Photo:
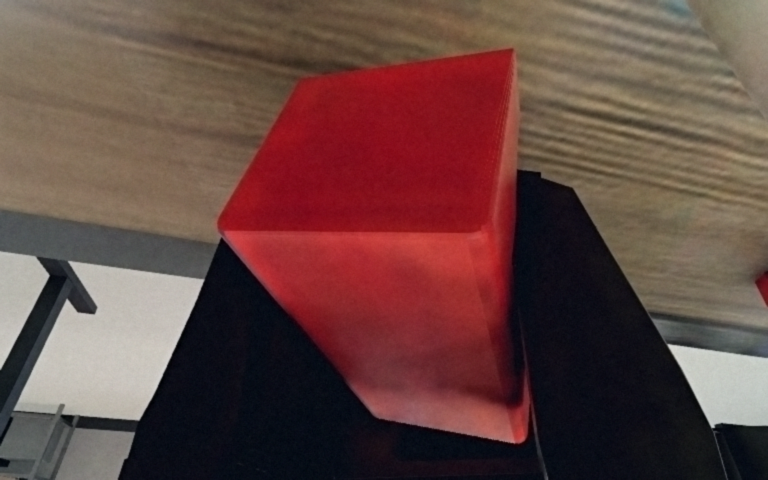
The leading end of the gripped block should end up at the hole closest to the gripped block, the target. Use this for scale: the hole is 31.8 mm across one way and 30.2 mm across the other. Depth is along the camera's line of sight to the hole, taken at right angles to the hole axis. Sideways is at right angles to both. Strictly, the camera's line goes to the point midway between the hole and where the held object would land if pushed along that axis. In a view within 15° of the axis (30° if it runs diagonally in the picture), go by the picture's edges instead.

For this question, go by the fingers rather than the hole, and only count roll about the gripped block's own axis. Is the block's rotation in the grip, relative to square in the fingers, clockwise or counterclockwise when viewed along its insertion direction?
Clockwise

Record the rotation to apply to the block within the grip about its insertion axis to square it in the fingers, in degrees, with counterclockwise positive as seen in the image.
+13°

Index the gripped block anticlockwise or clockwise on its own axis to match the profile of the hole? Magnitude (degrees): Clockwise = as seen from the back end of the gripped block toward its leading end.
13° anticlockwise

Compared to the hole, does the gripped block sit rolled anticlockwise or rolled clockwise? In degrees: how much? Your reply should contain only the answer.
13° clockwise

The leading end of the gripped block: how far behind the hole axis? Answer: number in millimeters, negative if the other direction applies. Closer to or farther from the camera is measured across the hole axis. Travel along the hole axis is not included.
+3.9

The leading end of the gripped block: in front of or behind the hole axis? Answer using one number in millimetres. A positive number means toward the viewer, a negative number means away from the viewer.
-3.9

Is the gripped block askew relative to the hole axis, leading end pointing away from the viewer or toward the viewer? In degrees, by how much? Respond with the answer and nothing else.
5° toward

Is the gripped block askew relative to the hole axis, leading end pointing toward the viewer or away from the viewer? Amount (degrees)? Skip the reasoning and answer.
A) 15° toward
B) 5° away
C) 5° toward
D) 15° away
C

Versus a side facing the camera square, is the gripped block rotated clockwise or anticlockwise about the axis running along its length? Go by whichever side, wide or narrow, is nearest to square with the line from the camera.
clockwise

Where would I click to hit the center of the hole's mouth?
(464, 379)

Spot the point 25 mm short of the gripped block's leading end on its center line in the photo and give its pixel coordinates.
(431, 299)

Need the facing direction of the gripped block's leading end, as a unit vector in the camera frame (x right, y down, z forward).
[0.29, 0.62, 0.73]

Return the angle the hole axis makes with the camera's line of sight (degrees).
18

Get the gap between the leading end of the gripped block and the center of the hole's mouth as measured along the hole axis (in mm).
1.5

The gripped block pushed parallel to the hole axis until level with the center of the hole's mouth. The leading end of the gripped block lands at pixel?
(456, 363)

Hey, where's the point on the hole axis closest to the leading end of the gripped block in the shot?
(462, 377)
